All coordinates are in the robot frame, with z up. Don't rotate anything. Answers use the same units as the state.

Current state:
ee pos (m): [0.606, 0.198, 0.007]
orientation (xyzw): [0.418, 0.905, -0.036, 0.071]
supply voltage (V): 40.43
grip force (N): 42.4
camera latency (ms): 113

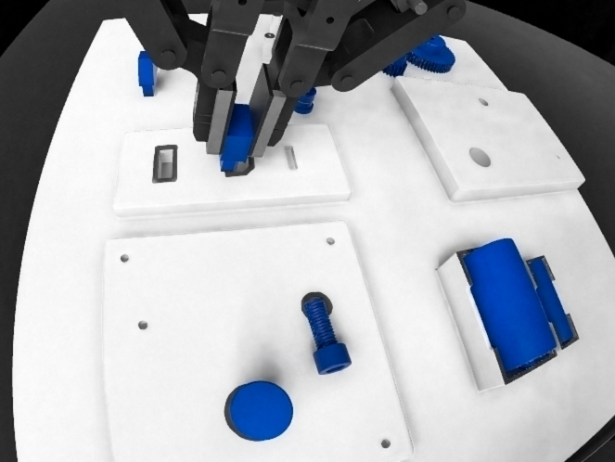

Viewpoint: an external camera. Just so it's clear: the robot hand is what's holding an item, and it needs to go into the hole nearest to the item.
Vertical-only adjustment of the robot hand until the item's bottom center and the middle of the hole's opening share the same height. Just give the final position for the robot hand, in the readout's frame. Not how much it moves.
[0.606, 0.198, 0.002]
